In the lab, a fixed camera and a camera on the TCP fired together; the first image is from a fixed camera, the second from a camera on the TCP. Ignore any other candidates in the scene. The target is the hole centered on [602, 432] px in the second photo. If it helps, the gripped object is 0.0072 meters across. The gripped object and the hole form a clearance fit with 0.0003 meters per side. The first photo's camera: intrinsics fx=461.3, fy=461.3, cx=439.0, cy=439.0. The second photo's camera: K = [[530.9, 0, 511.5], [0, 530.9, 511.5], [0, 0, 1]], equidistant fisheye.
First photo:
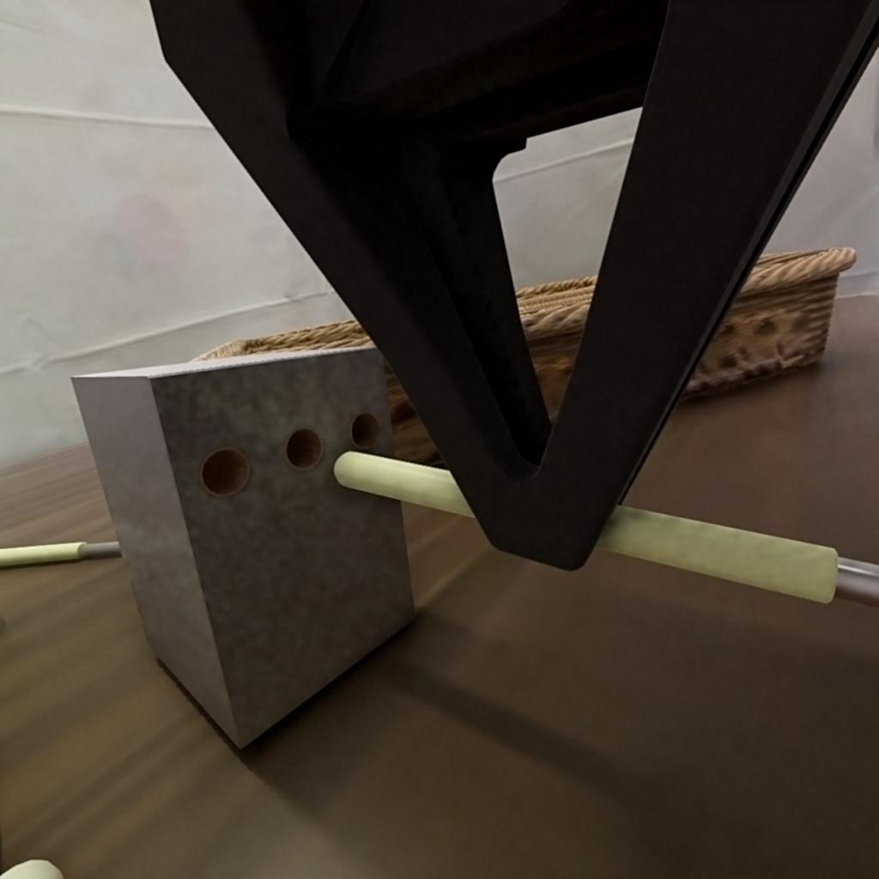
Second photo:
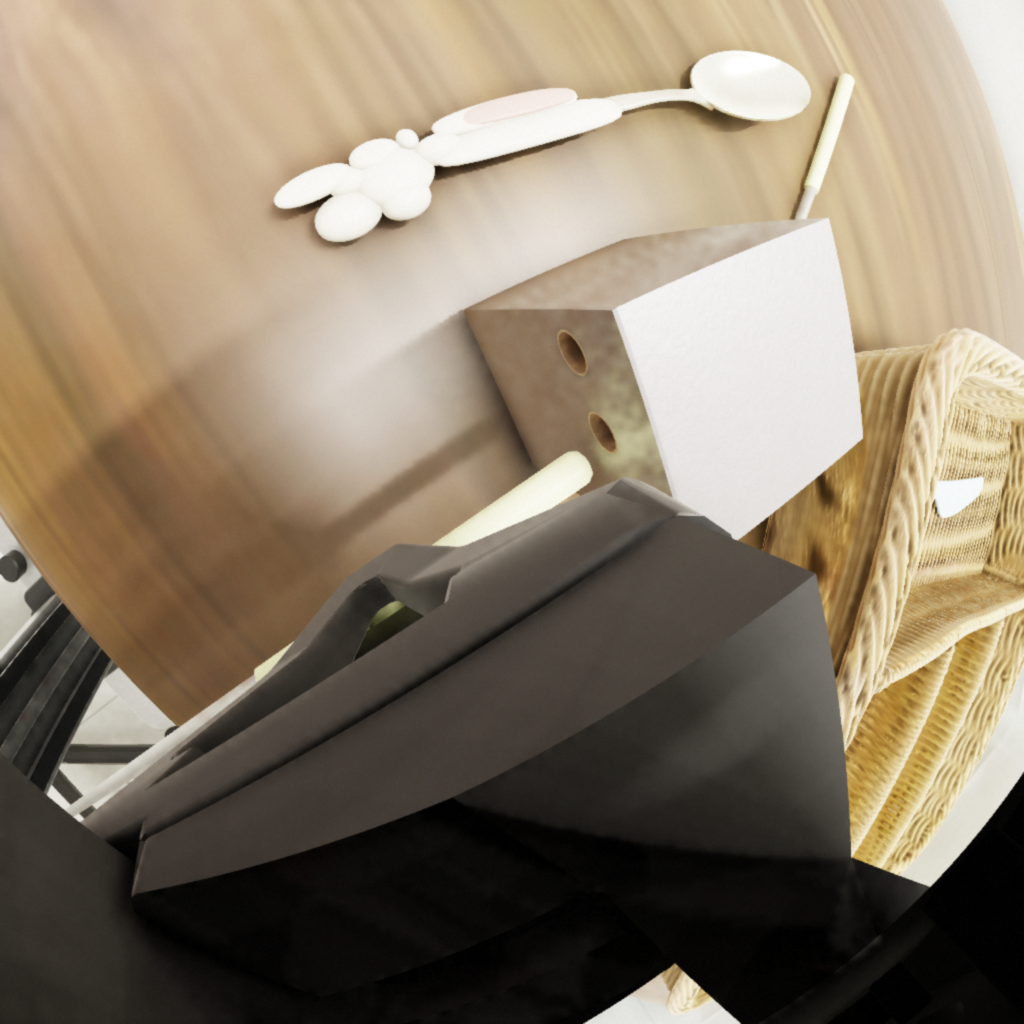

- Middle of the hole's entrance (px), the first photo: (304, 448)
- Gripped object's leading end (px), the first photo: (342, 467)
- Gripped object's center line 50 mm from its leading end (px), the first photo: (574, 519)
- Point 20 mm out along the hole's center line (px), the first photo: (368, 460)
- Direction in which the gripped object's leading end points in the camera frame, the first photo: [-0.81, -0.12, 0.57]
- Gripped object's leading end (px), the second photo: (586, 461)
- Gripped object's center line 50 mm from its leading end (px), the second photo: (373, 606)
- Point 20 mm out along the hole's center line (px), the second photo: (509, 487)
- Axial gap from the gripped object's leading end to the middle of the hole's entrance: 3 mm
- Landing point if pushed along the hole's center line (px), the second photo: (598, 454)
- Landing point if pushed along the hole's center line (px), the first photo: (334, 465)
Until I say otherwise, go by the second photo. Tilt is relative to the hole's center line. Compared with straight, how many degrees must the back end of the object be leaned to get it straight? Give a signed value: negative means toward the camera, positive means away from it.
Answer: -5°
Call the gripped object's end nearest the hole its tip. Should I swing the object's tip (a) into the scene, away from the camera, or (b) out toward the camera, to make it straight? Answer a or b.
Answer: a
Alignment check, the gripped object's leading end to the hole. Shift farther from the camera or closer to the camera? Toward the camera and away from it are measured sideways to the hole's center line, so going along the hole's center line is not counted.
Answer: Closer
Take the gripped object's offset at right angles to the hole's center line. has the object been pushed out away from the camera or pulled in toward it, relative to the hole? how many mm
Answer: pushed out away from the camera, 8 mm
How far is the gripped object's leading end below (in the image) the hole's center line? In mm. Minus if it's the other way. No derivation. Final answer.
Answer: +3
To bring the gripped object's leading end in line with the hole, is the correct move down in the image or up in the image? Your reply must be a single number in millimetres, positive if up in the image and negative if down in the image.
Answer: +3
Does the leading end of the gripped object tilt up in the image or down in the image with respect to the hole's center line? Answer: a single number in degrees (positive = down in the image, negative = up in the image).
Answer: -3
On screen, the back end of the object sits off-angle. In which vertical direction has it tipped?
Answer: Down
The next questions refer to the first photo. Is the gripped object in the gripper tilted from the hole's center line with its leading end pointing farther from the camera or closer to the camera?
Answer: Closer
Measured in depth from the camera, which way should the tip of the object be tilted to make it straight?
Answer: Away from the camera
